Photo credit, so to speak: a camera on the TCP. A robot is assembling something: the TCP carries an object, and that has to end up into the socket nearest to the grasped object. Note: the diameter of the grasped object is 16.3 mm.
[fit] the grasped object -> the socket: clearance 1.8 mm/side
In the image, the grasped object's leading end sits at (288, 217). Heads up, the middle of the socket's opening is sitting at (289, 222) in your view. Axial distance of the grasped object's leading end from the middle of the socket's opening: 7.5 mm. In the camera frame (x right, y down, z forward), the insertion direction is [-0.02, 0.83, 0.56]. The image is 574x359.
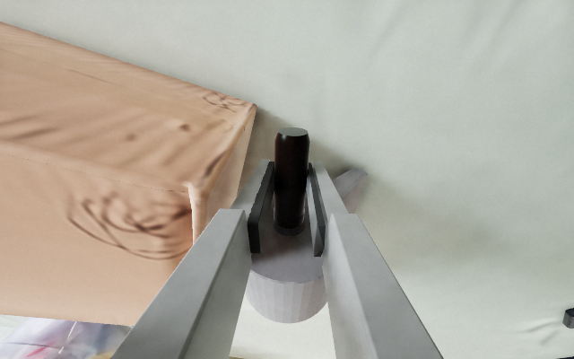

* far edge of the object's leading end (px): (289, 207)
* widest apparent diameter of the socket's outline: 34 px
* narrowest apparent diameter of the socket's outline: 26 px
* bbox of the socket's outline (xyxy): [272, 210, 306, 236]
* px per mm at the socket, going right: 1.7
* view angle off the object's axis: 45°
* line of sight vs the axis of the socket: 42°
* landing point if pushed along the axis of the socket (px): (288, 226)

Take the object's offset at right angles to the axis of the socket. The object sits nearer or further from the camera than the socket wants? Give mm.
Nearer, 3.2 mm.

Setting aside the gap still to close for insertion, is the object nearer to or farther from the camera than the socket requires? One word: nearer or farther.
nearer

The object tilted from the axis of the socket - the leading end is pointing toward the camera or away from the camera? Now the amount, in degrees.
toward, 2°

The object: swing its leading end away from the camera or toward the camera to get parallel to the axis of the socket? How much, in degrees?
away, 2°
